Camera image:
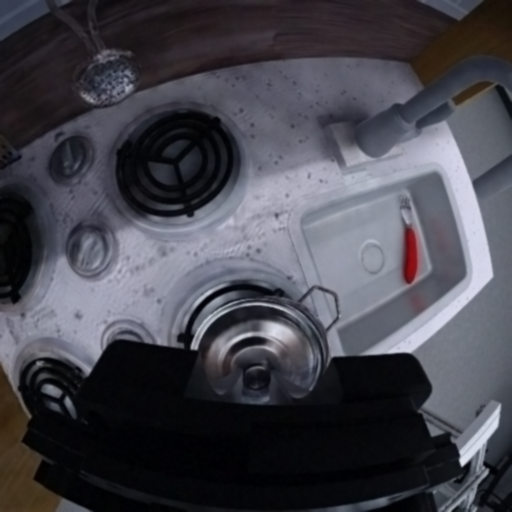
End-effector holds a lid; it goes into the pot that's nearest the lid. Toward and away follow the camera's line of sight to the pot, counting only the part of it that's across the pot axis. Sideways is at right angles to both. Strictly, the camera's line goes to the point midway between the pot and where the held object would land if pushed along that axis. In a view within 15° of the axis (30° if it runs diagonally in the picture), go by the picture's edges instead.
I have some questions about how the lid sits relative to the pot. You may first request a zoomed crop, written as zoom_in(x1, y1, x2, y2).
zoom_in(120, 242, 390, 512)
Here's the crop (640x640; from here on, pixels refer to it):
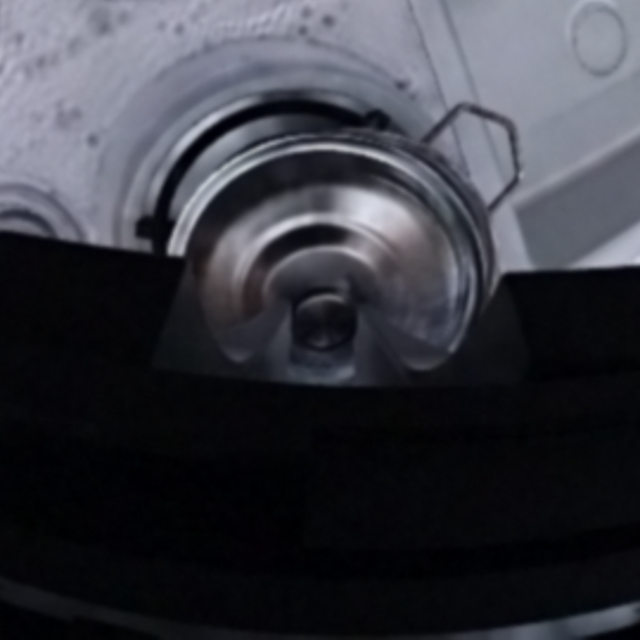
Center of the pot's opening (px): (351, 289)
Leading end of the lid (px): (324, 290)
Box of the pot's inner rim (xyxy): [192, 136, 492, 417]
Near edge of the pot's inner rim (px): (276, 156)
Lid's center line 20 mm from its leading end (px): (323, 319)
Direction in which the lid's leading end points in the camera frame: [0.02, 0.03, 1.00]
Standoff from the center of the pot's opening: 11.7 mm
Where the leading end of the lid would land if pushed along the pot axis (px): (317, 276)
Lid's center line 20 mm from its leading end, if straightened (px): (340, 318)
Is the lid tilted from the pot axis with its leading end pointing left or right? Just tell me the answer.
Right
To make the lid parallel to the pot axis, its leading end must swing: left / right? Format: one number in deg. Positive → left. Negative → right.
10
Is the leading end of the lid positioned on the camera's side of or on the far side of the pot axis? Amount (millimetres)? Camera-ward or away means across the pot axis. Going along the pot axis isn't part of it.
Camera's side, 9.5 mm
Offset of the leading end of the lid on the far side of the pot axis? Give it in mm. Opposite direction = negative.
-9.5
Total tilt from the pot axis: 12°
